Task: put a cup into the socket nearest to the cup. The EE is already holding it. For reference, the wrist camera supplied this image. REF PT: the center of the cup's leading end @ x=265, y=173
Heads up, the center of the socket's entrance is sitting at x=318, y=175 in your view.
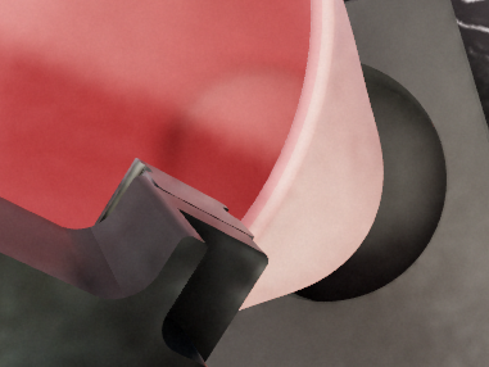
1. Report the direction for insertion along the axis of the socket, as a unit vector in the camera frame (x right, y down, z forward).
[0.40, 0.26, 0.88]
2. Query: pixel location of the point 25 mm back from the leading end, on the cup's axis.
x=237, y=158
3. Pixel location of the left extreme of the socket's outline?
x=202, y=183
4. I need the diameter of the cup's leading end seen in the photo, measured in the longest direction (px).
231
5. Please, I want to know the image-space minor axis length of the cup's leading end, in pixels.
224
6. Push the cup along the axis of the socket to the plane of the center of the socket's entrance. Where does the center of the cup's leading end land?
x=284, y=184
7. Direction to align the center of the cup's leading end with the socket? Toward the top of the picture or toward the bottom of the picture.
up
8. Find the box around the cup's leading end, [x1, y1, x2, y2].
[158, 62, 383, 292]
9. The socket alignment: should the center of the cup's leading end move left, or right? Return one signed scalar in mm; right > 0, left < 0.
+10
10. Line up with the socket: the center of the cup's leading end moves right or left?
right
